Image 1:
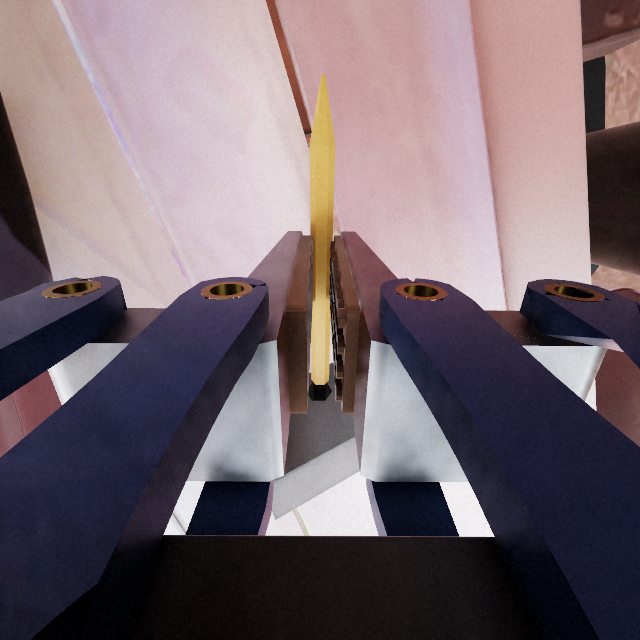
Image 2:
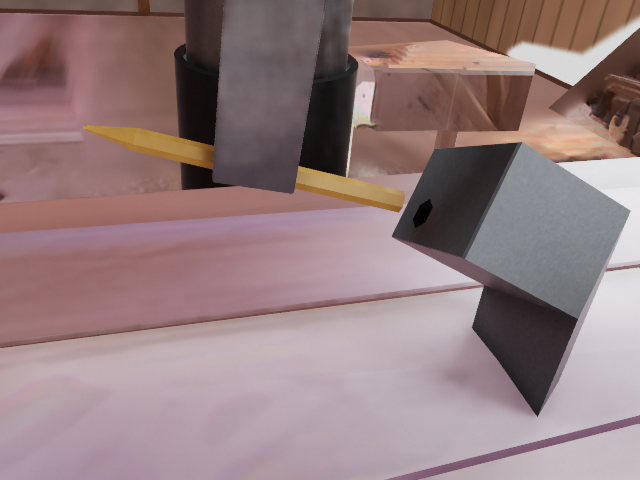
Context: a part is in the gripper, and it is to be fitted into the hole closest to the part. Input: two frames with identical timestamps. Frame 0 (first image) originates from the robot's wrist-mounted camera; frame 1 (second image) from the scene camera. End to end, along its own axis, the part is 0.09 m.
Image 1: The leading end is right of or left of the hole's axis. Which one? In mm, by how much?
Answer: right, 0.4 mm
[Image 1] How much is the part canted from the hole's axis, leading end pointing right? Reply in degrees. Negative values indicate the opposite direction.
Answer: -1
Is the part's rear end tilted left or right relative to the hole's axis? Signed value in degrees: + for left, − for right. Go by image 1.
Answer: -1
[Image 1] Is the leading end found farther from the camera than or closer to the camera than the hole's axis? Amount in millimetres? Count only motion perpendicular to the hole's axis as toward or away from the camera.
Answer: farther, 0.1 mm
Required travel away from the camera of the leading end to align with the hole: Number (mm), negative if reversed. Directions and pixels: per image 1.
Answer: -0.1
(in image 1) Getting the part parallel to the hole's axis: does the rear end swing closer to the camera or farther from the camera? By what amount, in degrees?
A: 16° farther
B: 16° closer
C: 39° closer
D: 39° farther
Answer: B
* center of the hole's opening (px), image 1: (319, 390)
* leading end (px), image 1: (320, 379)
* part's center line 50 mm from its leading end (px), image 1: (321, 245)
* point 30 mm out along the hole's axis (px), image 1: (318, 339)
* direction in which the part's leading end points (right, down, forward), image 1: [-0.01, 0.86, 0.51]
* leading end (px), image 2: (401, 201)
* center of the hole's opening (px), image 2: (422, 213)
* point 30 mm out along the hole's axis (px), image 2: (335, 166)
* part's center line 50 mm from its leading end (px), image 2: (231, 161)
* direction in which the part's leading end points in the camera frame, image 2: [0.97, 0.21, 0.14]
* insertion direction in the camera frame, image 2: [0.86, 0.43, 0.29]
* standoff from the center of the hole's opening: 7.4 mm
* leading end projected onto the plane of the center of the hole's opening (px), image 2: (421, 213)
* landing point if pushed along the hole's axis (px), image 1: (320, 390)
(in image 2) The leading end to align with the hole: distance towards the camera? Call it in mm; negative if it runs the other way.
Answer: 0.5
